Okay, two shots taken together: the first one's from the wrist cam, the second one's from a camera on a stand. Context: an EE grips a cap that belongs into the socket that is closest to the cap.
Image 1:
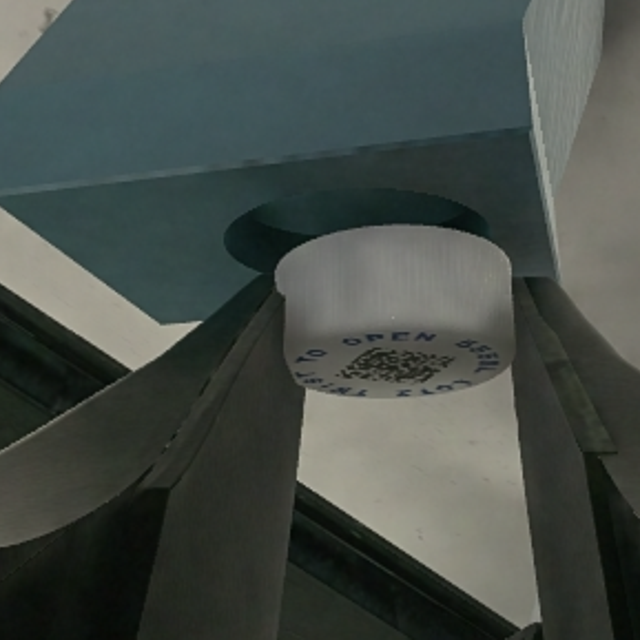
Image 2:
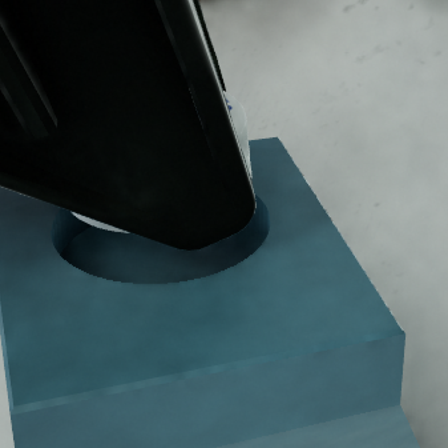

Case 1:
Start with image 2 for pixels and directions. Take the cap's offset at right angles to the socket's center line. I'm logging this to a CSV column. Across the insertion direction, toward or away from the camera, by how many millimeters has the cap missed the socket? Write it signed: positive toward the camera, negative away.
-4.4
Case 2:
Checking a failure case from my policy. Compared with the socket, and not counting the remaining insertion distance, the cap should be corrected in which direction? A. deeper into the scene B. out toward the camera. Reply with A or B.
B
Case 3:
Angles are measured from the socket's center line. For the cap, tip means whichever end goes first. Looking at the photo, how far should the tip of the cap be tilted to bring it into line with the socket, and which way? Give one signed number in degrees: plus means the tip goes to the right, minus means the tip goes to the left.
-3°
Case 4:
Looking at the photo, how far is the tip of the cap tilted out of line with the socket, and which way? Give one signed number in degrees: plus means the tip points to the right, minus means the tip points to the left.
3°
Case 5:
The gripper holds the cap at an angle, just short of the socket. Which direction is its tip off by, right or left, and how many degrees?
Right, 3 degrees
